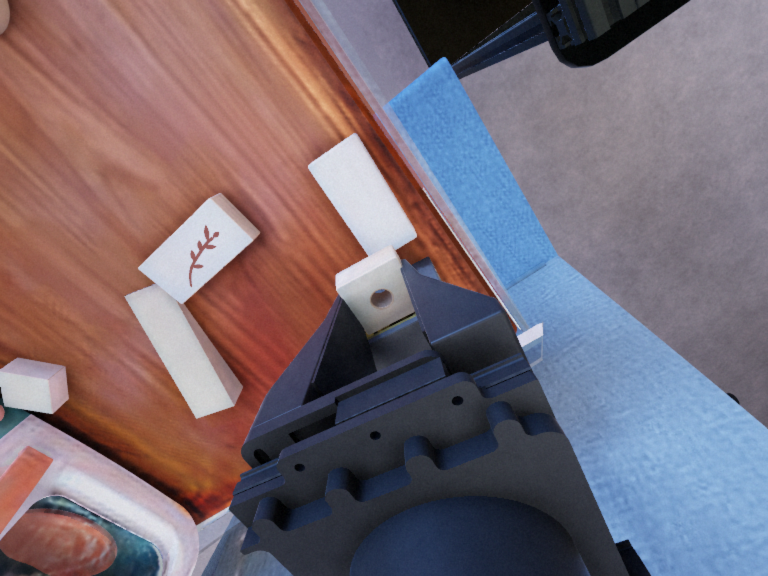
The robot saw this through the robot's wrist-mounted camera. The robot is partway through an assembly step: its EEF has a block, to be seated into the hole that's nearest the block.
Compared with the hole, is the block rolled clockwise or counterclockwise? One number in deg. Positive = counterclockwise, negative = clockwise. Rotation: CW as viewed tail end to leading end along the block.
3

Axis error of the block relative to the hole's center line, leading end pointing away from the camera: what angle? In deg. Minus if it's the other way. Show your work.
If it were straight, the block would be seen about 63° from end-on
It's seen about 58° from end-on
Its tail end leans 63 - 58 = 5° closer to the camera, so its leading end points farther from the camera
Answer: 5

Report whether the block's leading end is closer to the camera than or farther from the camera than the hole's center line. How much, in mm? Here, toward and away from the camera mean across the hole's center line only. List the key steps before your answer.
Leading end at (394, 313), hole at (382, 320)
Gap along the axis ≈ 1.5 mm
Pushed straight in, it lands at (395, 315)
Its miss has a component of 2.7 px closer to the camera
Scale that way ≈ 0.94 px/mm
Offset = 2.7 / 0.94 = 2.9 mm
Answer: 2.9 mm closer

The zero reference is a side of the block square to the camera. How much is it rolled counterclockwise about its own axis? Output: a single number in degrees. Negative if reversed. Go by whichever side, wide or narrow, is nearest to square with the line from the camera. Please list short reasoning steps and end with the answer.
Across its leading end, its midline runs from (367, 327) to (422, 298)
Square to the camera, that would run from (367, 330) to (420, 296)
So it's rolled about 9° clockwise
Answer: -9

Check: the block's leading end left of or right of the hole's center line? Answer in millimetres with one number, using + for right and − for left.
6.9

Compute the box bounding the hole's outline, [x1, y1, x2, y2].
[353, 298, 413, 344]

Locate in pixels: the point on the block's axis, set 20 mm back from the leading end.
(374, 282)

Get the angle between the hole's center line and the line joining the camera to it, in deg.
63

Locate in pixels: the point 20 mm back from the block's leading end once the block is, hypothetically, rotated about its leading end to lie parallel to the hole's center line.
(374, 280)
